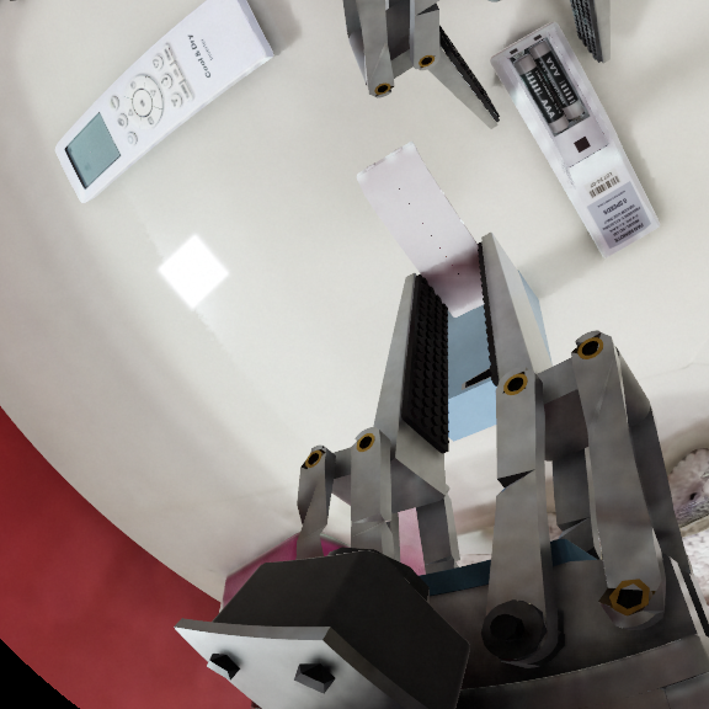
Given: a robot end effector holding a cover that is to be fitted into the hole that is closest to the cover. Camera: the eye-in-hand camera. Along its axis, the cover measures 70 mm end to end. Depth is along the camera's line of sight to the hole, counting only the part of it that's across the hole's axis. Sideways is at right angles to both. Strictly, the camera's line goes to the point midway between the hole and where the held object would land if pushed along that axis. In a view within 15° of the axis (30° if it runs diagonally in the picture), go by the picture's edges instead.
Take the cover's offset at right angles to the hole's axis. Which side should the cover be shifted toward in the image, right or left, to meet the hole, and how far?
Left, 15 mm
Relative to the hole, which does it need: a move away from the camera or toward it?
away
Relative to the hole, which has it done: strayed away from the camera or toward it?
toward
